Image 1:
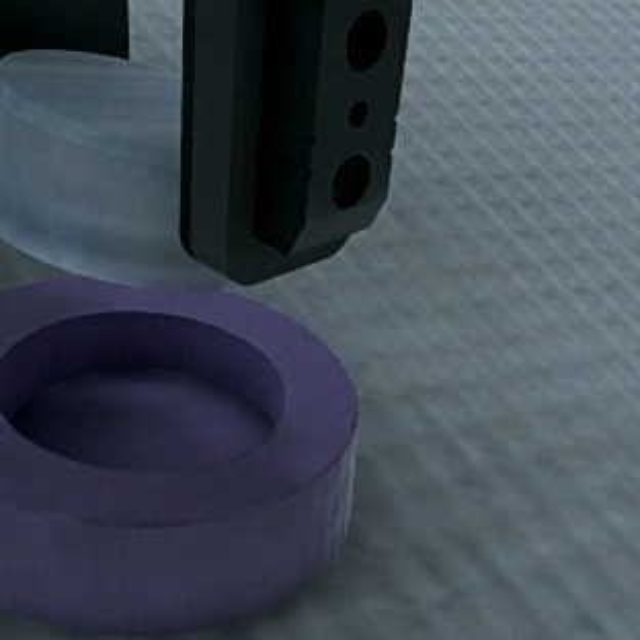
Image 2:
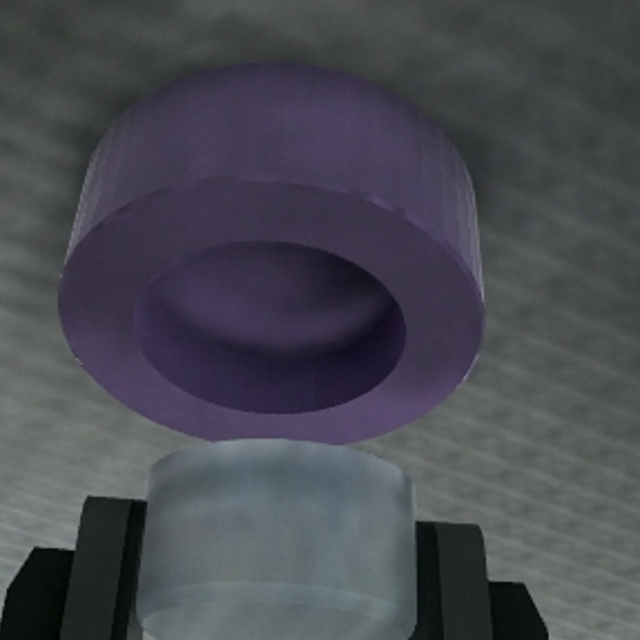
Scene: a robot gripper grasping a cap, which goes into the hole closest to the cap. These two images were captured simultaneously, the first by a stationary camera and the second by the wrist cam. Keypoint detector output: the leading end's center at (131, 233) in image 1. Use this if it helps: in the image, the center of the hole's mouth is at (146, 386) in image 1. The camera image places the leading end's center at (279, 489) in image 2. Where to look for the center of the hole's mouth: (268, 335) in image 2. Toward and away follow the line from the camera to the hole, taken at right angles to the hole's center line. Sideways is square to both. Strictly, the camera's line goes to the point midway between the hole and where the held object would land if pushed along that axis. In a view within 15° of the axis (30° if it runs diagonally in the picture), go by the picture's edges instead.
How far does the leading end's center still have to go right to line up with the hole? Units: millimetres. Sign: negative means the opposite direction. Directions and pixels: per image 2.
-2.7
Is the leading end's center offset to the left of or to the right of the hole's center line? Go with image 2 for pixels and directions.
right
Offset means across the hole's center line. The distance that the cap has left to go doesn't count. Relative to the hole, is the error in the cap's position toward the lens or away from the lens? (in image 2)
Away from the lens
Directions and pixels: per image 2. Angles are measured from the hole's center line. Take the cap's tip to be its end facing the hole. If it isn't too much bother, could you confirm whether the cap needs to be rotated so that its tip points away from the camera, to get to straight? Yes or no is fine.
Yes
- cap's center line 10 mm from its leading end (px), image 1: (138, 155)
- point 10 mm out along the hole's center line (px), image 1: (141, 324)
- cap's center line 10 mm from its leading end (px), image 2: (276, 574)
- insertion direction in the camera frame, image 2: [0.08, -0.77, 0.63]
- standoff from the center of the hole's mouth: 21.3 mm
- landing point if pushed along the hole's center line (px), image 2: (288, 346)
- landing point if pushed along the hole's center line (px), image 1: (141, 371)
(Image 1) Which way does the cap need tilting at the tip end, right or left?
Right
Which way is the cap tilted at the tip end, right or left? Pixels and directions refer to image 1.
Left
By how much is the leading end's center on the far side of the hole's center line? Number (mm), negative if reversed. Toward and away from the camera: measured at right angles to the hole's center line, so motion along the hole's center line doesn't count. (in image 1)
3.3
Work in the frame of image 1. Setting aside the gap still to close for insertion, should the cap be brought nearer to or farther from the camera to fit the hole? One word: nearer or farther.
nearer
